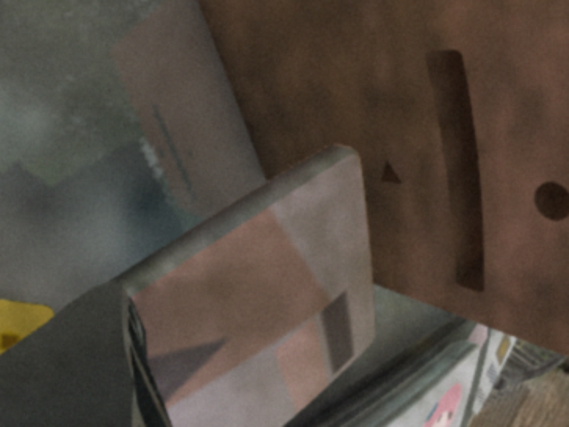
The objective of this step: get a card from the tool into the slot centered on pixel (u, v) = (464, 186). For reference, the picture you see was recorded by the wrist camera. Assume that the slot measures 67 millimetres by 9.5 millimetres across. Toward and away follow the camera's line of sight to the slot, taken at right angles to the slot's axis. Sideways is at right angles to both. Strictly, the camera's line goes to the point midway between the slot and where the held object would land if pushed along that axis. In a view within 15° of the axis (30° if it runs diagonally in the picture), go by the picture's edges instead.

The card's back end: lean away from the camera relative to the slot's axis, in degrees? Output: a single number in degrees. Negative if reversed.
0
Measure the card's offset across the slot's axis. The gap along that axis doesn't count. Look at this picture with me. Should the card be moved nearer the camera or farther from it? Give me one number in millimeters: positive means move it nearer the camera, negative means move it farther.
+21.4 mm
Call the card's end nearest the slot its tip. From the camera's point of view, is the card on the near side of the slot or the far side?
The far side.
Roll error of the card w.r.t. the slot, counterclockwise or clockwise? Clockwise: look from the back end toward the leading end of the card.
Clockwise
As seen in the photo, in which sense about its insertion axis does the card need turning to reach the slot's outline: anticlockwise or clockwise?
anticlockwise
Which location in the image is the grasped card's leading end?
(363, 255)
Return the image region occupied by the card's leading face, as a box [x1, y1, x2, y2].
[337, 141, 378, 336]
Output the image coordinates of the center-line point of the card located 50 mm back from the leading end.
(207, 382)
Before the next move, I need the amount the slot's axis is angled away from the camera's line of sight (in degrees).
38°
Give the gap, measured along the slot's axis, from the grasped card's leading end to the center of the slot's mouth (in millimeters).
22.4 mm
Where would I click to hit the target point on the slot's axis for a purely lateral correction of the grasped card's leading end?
(419, 232)
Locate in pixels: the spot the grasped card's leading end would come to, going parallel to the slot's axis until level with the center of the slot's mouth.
(410, 212)
